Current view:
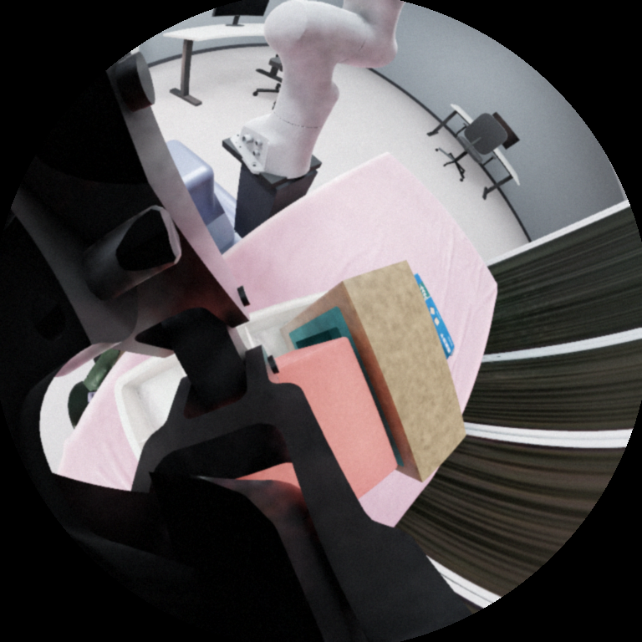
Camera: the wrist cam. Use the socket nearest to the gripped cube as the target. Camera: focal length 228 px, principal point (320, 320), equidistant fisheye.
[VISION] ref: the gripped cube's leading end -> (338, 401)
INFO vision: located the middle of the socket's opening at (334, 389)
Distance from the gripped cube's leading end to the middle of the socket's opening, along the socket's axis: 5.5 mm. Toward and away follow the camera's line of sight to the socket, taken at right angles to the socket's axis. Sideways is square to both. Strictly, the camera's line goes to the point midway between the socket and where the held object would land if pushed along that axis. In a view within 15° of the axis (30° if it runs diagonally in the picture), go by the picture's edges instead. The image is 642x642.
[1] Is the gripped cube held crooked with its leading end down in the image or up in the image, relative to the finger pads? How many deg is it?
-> 0°
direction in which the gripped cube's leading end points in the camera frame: [0.82, -0.33, 0.47]
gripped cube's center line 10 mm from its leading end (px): (323, 409)
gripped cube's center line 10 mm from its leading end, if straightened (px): (323, 409)
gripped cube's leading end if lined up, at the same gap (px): (327, 393)

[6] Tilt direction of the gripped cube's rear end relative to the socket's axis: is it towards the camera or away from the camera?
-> towards

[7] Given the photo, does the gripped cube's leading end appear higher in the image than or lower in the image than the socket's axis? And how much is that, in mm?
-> lower, 6.9 mm

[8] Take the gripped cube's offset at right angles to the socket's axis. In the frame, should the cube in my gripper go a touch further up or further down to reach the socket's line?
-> up
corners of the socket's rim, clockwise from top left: (295, 342), (337, 326), (390, 452), (333, 424)

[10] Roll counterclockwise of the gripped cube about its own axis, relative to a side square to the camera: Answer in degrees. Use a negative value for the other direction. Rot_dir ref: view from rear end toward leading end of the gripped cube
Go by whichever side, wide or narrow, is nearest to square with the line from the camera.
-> -20
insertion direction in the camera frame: [0.84, -0.36, 0.41]
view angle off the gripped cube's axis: 67°

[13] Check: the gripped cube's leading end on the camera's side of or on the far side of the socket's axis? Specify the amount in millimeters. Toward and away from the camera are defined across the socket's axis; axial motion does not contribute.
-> camera's side, 10.9 mm

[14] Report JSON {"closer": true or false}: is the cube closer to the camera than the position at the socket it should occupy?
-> {"closer": true}

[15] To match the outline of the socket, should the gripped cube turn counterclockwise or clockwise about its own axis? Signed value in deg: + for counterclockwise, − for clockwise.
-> 0
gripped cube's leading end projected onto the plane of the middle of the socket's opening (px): (346, 396)
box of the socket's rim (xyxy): [295, 326, 390, 452]
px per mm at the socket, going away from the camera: 0.5
